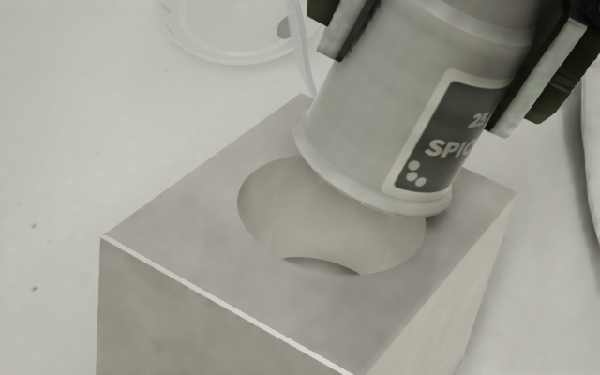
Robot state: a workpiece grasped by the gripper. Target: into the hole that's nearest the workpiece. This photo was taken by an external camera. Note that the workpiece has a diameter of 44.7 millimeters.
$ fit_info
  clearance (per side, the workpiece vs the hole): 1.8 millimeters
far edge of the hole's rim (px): (344, 157)
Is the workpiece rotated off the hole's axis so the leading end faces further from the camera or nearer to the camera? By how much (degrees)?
nearer, 6.0 degrees
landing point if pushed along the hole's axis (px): (364, 189)
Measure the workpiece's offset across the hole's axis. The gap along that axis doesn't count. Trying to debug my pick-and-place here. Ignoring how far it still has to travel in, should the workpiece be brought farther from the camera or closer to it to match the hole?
Closer
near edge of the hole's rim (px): (317, 271)
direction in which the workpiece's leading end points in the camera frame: [-0.39, 0.77, 0.50]
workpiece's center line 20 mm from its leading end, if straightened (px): (384, 100)
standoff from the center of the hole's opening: 7.6 mm
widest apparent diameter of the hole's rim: 191 px
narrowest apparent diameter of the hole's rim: 116 px
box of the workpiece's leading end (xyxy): [291, 115, 445, 222]
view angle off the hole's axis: 52.6 degrees
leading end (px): (369, 165)
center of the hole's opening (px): (332, 210)
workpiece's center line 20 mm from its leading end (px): (404, 102)
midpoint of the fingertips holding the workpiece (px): (415, 76)
